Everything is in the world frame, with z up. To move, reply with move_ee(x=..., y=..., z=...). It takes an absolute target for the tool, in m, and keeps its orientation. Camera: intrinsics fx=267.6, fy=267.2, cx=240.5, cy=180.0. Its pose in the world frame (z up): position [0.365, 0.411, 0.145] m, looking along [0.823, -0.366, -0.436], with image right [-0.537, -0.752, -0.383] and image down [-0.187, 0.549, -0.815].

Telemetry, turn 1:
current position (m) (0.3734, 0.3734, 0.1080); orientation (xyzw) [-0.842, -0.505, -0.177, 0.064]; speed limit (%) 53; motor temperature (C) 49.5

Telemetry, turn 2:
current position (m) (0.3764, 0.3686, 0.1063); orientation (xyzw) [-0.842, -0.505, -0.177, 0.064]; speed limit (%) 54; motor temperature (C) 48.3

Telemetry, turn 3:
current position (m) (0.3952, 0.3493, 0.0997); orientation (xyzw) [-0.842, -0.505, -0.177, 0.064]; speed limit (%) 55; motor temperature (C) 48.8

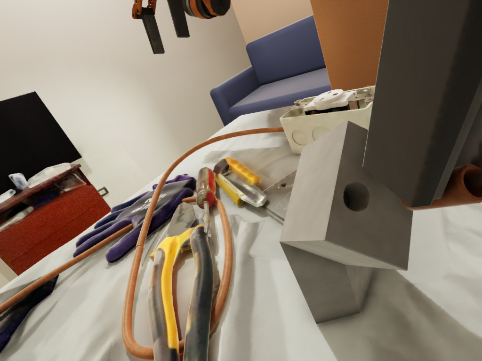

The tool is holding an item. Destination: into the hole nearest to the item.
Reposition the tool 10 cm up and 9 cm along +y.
move_ee(x=0.3952, y=0.4393, z=0.1997)

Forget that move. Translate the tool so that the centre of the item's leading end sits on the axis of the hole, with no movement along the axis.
move_ee(x=0.3963, y=0.3465, z=0.1018)
